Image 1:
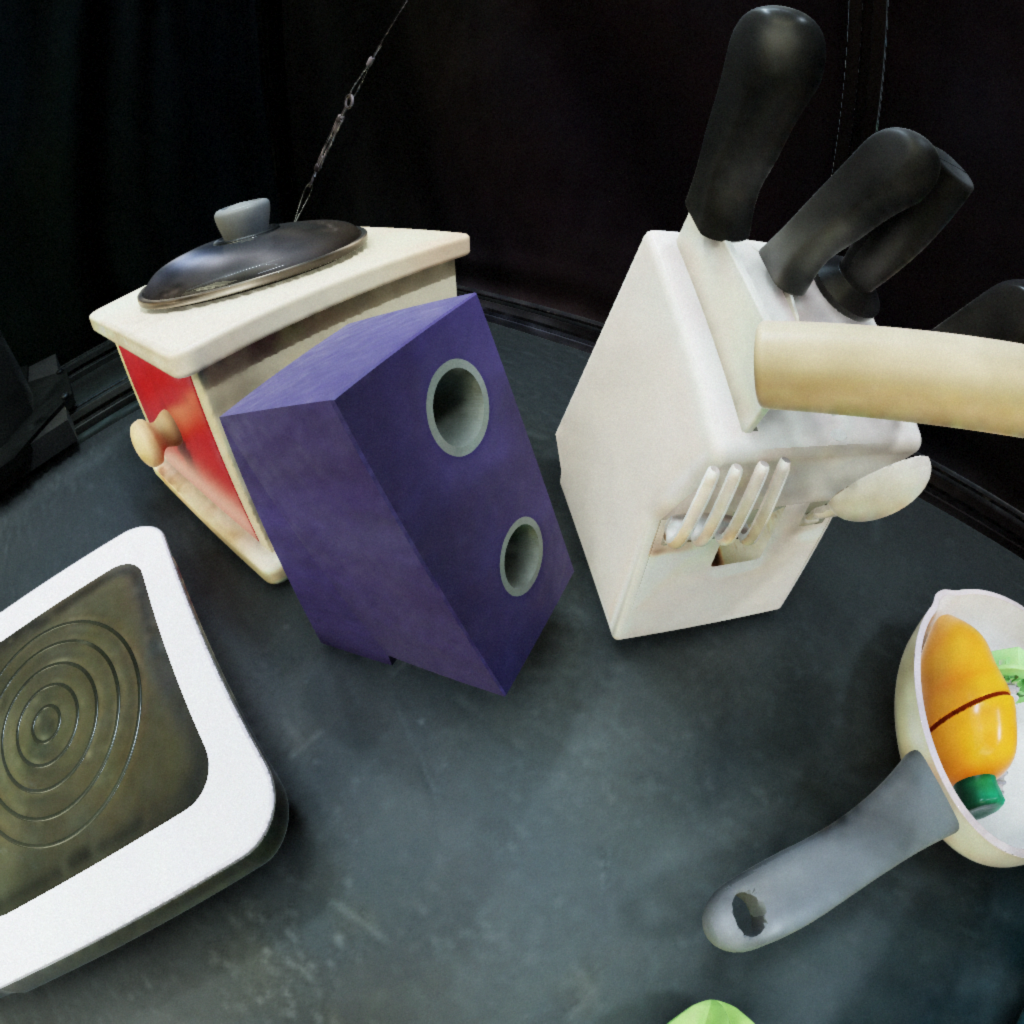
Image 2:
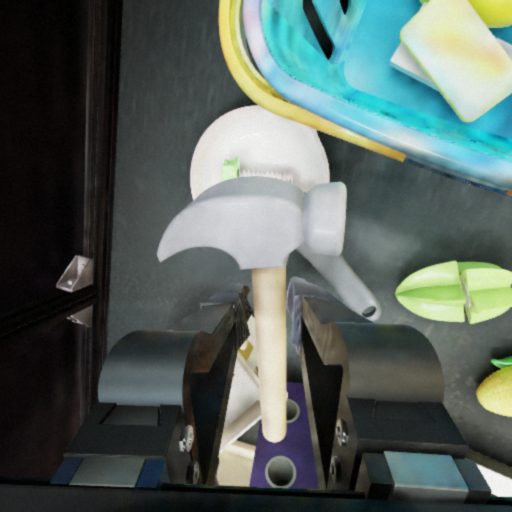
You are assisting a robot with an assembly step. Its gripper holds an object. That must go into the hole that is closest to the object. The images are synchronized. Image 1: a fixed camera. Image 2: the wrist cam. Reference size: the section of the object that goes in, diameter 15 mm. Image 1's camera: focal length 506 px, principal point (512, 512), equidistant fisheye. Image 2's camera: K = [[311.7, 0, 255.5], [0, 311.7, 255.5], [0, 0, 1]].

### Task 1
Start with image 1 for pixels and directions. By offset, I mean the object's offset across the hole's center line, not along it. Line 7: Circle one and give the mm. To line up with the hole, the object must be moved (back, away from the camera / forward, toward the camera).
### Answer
Back, away from the camera, 4.5 mm
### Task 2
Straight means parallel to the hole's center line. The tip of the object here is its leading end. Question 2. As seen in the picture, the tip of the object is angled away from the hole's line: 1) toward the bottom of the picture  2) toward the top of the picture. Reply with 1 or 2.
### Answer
2
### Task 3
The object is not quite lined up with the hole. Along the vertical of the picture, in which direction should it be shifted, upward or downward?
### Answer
Downward
